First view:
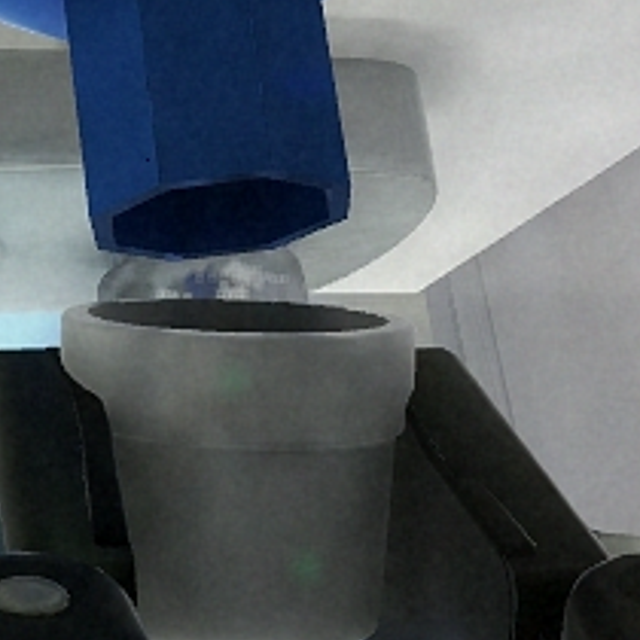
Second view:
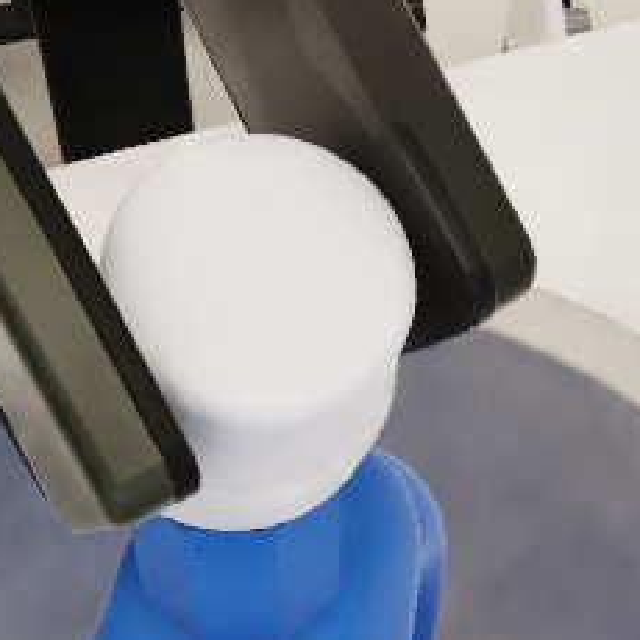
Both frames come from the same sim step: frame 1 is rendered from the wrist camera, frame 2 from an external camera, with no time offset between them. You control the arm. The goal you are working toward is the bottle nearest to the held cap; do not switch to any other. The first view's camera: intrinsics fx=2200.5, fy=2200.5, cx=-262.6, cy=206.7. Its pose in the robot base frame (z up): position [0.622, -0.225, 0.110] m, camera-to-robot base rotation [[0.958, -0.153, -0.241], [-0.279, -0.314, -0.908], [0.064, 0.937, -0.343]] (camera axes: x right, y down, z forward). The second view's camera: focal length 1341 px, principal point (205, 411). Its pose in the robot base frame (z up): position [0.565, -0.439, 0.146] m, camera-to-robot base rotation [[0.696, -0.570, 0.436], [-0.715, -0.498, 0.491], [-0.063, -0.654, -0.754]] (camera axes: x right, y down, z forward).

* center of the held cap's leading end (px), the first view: (235, 315)
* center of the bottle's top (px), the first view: (220, 219)
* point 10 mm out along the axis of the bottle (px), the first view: (239, 348)
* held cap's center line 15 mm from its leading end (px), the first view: (230, 517)
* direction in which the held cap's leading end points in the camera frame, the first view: [0.01, -1.00, -0.06]
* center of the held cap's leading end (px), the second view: (227, 382)
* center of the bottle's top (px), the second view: (232, 441)
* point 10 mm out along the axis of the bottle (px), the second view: (226, 362)
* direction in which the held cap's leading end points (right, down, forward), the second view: [-0.08, 0.31, 0.95]
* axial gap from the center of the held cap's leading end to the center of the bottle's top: 8 mm
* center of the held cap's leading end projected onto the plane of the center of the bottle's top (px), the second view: (232, 440)
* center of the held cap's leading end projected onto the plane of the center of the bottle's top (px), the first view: (221, 219)

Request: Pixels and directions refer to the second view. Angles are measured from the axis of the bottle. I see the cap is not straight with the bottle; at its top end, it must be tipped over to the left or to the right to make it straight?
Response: It must be tipped to the left.

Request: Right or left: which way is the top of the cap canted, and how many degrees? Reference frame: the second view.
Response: Right, 7 degrees

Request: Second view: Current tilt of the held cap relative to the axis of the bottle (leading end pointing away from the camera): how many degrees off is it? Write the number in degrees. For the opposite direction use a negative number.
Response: 23

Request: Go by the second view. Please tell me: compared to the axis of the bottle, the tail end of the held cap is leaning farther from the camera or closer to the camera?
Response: closer

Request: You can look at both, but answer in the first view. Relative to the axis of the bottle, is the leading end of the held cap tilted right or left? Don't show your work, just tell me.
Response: right
